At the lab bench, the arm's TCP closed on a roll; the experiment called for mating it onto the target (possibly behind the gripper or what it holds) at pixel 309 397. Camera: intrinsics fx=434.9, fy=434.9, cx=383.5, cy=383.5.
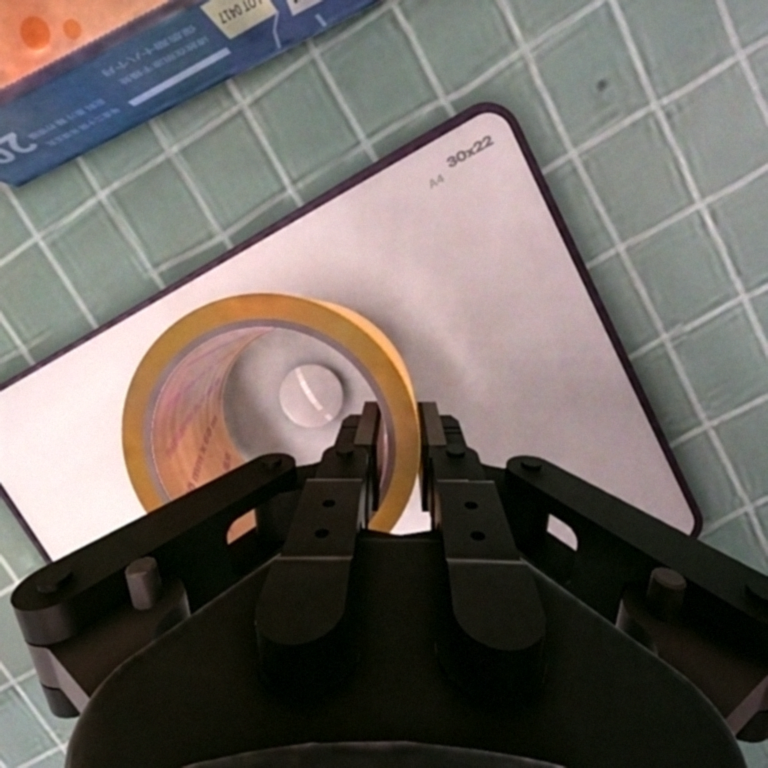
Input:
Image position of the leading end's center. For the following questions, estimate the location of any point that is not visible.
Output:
(306, 409)

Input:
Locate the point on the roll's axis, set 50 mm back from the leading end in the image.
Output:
(274, 441)

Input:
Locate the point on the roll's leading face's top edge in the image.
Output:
(303, 299)

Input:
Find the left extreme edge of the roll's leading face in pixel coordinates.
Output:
(200, 408)

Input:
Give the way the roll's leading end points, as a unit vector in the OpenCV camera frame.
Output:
[0.04, -0.16, 0.99]

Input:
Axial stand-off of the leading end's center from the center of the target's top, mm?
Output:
2.7 mm

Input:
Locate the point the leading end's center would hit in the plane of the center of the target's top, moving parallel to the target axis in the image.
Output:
(307, 408)

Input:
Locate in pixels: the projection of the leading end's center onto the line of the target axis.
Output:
(308, 398)

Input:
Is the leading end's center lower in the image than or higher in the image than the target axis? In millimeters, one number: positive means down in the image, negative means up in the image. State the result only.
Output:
+4.8
